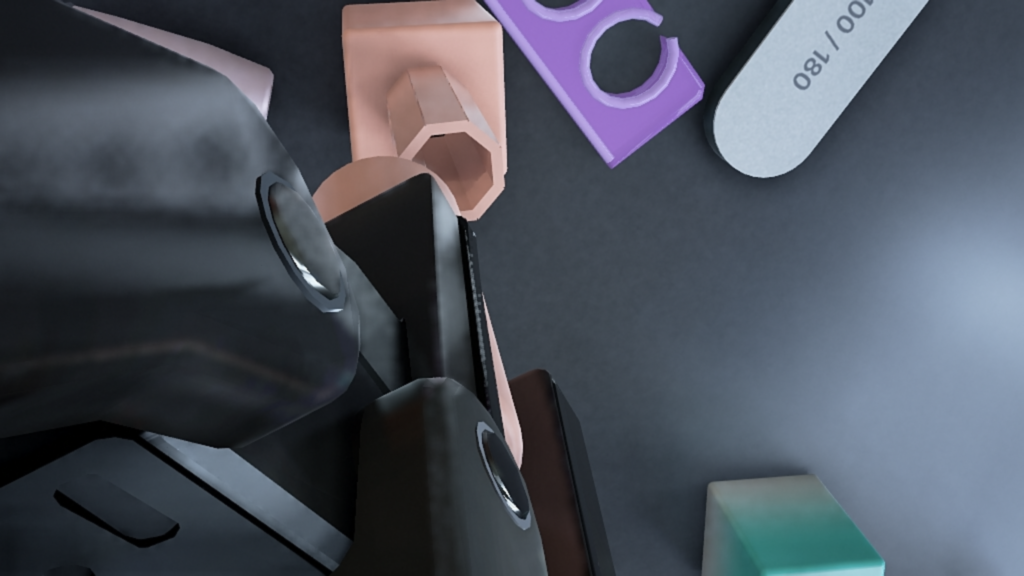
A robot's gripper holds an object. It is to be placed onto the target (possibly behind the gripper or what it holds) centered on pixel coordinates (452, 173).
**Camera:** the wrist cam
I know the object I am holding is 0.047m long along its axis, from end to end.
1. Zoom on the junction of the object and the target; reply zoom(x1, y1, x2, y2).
zoom(90, 0, 570, 480)
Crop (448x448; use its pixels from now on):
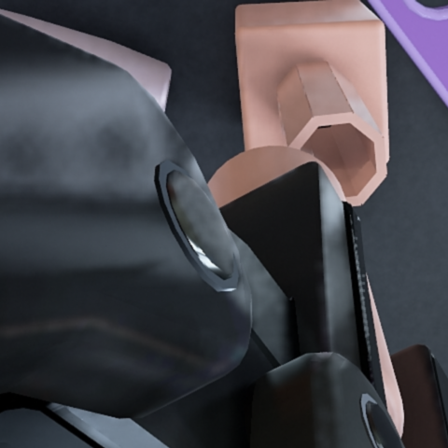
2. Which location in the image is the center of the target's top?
[338, 161]
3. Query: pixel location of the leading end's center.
[274, 214]
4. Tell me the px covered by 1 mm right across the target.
7.5
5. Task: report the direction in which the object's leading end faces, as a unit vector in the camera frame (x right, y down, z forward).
[-0.16, -0.43, 0.89]
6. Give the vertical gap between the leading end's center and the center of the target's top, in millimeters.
11.3
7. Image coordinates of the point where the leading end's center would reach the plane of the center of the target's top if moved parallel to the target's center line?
[271, 190]
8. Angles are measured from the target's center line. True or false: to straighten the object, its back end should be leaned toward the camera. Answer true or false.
true
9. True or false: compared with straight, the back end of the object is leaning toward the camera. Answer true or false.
false
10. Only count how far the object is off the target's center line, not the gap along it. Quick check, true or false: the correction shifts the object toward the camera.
True
